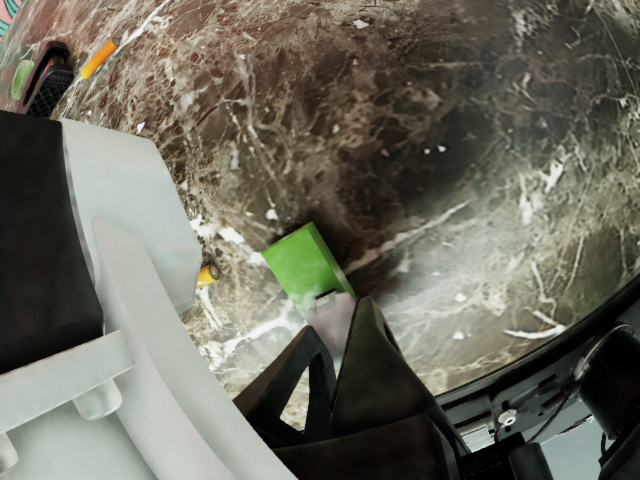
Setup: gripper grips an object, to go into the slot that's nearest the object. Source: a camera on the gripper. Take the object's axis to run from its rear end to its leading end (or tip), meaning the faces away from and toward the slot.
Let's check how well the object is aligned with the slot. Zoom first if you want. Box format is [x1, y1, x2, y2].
[290, 220, 390, 320]
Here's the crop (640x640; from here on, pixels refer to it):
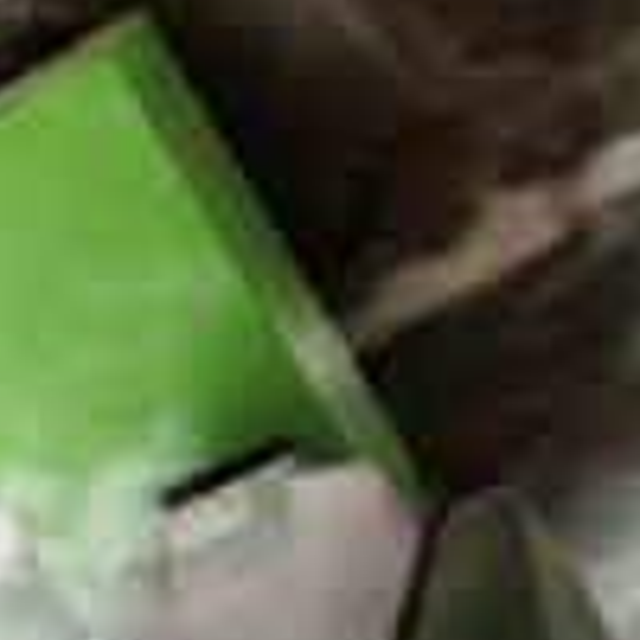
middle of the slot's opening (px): [237, 487]
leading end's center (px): [240, 488]
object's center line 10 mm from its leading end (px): [221, 548]
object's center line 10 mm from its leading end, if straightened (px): [220, 549]
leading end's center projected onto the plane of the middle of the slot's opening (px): [250, 455]
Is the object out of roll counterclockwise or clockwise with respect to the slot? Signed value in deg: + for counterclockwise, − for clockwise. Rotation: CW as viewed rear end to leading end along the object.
-0.1
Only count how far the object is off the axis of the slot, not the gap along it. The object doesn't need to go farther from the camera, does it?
Yes, it does.
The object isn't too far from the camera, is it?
No, it isn't.
